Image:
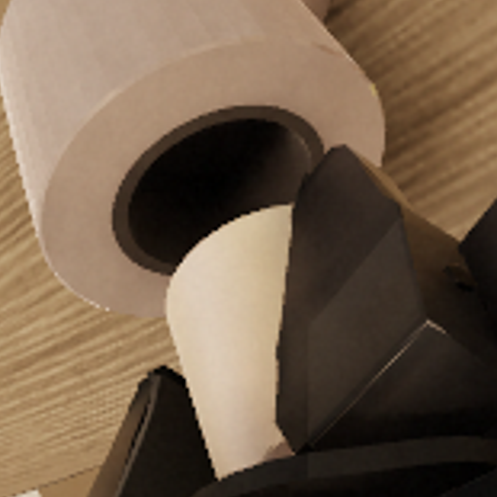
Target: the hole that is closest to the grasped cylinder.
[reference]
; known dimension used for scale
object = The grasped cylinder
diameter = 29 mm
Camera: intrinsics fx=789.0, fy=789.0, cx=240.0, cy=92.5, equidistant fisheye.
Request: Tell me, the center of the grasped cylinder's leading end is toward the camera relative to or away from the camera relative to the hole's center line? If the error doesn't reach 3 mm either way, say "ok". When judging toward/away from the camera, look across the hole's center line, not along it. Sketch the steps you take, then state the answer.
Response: Leading end at (270, 285), hole at (222, 198)
Gap along the axis ≈ 19.9 mm
Pushed straight in, it lands at (218, 188)
Its miss has a component of 10.6 px toward the camera
Scale that way ≈ 4.37 px/mm
Offset = 10.6 / 4.37 = 2.4 mm
So: ok
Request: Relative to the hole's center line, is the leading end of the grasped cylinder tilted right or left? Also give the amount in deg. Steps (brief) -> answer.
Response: Leading end at (270, 285)
10 mm back along its center line: (295, 340)
If it were straight, that would be at (301, 342)
The difference has a component of 4.6 px left
At about 7.96 px/mm, that's 4.6 / 7.96 = 0.6 mm
Its tail end leans asin(0.6 / 10) = 3° that way, so its leading end points right
So: Right, 3°
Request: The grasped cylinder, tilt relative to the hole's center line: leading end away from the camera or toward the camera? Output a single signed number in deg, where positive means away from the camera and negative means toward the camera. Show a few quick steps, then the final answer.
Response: Leading end at (270, 285)
10 mm back along its center line: (295, 340)
If it were straight, that would be at (301, 342)
The difference has a component of 4.3 px toward the camera
At about 3.84 px/mm, that's 4.3 / 3.84 = 1.1 mm
Its tail end leans asin(1.1 / 10) = 6° that way, so its leading end points away from the camera
So: 6
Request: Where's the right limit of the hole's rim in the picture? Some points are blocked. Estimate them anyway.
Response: (309, 151)
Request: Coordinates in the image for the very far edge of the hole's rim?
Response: (250, 250)
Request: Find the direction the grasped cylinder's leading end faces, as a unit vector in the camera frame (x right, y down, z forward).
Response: [-0.28, -0.52, 0.81]
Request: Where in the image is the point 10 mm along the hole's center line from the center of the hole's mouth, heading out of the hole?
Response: (247, 244)
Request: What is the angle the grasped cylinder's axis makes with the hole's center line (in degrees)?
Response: 7°
